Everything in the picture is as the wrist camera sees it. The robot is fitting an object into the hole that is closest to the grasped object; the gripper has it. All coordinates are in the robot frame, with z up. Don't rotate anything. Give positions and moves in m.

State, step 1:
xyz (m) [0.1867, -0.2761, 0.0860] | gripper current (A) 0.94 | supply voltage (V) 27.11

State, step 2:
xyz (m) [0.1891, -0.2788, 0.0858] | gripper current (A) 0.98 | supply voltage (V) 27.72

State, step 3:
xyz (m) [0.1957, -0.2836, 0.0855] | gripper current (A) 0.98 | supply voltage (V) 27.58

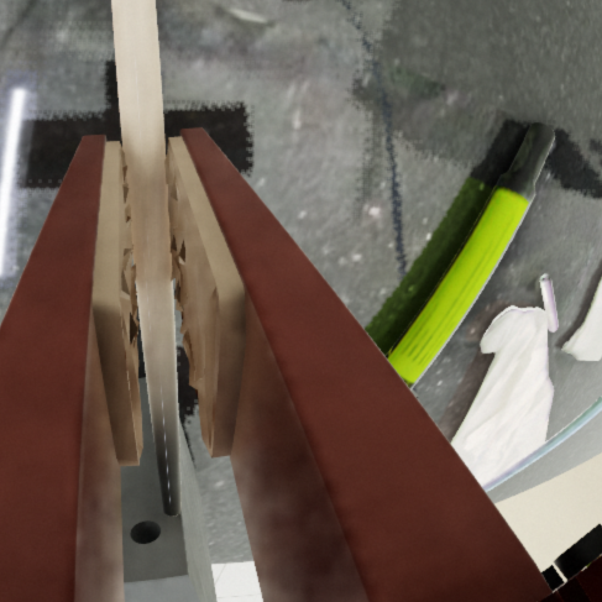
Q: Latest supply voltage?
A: 27.58 V
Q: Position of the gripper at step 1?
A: [0.1867, -0.2761, 0.0860]
